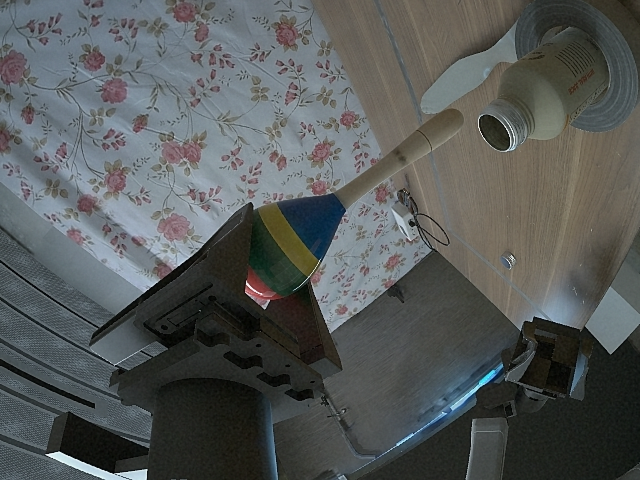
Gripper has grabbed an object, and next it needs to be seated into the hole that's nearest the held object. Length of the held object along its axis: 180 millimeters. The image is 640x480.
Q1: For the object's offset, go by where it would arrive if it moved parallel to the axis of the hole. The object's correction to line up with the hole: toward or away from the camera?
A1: Away
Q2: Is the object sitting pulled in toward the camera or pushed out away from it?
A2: Pulled in toward the camera, 11.4 mm.
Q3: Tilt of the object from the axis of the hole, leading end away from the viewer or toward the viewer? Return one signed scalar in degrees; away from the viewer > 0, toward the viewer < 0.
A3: -4
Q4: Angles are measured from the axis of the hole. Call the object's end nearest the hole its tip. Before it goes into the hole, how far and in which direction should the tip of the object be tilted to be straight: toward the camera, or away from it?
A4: 4° away from the camera
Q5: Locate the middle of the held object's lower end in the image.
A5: (460, 114)
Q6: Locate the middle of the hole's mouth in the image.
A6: (493, 132)
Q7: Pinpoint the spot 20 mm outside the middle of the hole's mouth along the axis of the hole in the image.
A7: (476, 146)
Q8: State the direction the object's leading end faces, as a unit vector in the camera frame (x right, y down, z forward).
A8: [0.80, -0.59, -0.06]
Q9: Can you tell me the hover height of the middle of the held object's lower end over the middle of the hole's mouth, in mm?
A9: 21.1
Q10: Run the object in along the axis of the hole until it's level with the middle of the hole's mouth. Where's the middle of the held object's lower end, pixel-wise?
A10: (480, 99)
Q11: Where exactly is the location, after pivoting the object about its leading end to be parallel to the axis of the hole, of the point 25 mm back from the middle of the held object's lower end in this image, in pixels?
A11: (434, 132)
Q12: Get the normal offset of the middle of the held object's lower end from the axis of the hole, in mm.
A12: 26.4
